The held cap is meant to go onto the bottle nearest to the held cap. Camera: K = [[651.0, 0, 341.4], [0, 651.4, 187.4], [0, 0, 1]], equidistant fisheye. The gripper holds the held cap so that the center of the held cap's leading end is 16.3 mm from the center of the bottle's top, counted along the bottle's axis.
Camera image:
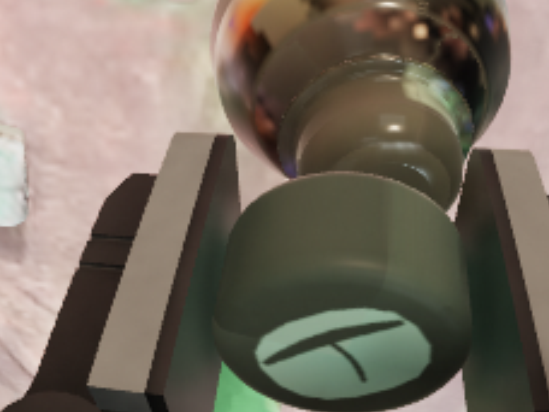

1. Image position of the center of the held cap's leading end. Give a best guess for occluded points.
(346, 255)
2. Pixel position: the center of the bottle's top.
(385, 199)
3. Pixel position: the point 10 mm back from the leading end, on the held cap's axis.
(345, 319)
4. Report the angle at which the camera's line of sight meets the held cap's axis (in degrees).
47.2
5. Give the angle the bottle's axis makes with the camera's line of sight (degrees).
42.1
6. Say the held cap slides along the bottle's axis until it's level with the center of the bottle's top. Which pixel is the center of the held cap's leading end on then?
(338, 173)
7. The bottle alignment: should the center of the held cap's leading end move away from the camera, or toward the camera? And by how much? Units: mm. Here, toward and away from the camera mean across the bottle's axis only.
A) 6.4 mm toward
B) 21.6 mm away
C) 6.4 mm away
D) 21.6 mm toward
C
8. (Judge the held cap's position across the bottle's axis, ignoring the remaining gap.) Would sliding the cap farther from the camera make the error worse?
No
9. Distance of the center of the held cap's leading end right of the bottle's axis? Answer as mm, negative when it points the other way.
-6.3
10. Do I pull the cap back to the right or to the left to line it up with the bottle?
right
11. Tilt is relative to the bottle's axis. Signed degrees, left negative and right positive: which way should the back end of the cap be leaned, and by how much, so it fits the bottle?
+5.1°
